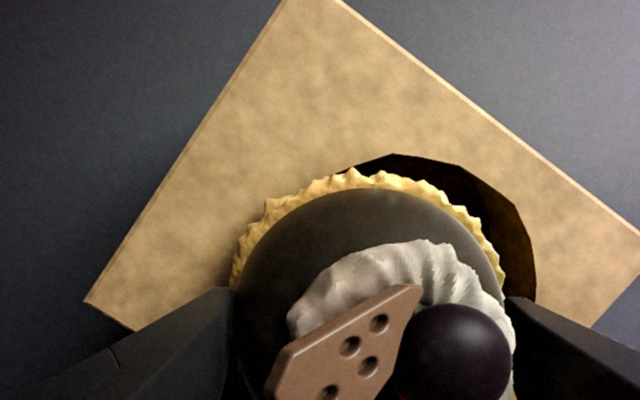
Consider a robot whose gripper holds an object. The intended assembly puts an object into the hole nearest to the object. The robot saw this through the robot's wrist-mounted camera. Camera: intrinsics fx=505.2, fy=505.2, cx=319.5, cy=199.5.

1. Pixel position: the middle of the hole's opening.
(398, 290)
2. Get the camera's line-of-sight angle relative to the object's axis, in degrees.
25°
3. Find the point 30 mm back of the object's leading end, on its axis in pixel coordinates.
(376, 372)
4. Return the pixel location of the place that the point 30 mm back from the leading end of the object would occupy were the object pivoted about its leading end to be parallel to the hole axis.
(376, 373)
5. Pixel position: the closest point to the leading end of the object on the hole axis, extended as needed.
(400, 295)
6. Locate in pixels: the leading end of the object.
(360, 301)
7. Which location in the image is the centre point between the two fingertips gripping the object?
(357, 315)
